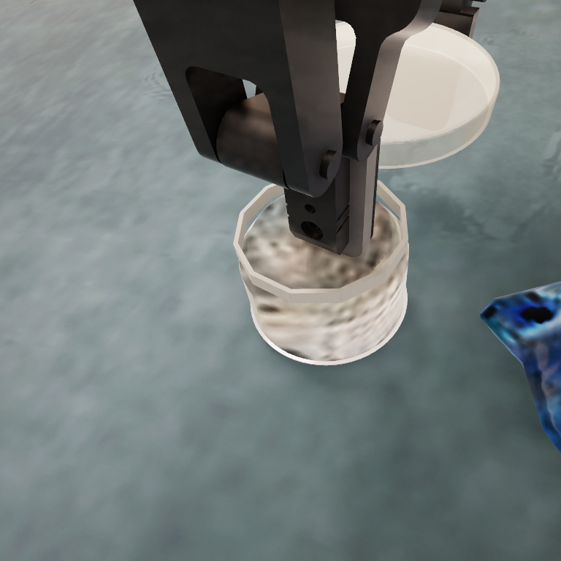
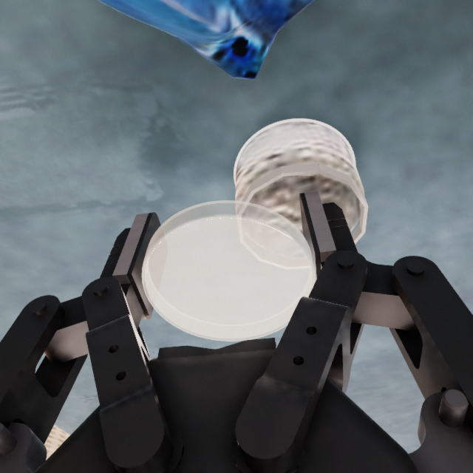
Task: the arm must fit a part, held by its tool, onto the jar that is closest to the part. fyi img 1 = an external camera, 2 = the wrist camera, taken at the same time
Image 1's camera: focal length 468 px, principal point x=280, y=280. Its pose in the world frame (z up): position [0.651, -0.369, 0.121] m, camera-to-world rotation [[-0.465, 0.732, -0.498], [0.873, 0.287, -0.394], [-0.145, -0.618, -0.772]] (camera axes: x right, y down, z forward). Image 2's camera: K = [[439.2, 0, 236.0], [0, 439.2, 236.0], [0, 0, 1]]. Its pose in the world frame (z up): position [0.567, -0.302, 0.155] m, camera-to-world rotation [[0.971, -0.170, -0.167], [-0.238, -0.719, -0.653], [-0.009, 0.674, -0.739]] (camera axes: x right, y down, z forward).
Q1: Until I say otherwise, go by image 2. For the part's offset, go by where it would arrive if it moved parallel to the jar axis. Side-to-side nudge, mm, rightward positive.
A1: 28.2 mm

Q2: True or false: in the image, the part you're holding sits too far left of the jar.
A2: True

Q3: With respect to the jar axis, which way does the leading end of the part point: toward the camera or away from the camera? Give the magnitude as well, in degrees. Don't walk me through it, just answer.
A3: 5° away

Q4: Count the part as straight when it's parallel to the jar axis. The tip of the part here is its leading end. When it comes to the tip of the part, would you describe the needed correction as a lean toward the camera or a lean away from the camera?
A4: Toward

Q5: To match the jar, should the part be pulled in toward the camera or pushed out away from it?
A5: Pushed out

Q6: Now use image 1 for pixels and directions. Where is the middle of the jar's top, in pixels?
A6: x=319, y=224

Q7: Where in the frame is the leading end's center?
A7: x=379, y=97

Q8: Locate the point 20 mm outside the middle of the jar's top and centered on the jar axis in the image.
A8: x=312, y=171

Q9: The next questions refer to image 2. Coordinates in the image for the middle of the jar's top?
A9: x=301, y=224

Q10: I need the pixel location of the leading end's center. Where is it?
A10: x=229, y=270

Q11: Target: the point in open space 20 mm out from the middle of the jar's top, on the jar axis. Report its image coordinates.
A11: x=307, y=260

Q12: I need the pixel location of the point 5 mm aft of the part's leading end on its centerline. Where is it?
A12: x=228, y=280

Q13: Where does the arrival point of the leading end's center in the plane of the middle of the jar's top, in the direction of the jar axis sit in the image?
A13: x=230, y=221

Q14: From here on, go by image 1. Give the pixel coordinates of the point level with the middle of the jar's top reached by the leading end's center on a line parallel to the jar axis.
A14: x=378, y=173

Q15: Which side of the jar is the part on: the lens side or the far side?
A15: the far side

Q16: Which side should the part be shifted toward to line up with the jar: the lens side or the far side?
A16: the lens side
